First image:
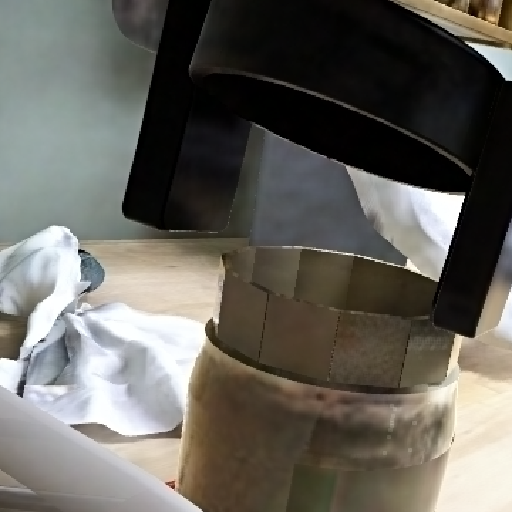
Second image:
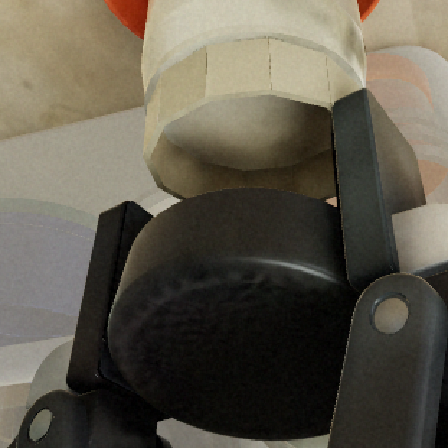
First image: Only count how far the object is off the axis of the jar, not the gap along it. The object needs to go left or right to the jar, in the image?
Right
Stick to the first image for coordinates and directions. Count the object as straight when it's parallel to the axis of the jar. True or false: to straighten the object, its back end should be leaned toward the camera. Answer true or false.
true
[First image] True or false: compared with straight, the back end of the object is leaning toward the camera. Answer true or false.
false
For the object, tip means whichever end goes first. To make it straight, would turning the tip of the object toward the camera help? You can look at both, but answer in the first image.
No
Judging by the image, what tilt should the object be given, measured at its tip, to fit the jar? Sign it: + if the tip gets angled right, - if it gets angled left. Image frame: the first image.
9°
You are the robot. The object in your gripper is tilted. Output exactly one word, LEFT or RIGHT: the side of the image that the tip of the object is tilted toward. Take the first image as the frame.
LEFT
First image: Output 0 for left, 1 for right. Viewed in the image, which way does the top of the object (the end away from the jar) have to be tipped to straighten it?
0
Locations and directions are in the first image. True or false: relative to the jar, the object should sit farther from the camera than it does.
True
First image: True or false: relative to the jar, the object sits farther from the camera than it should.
False
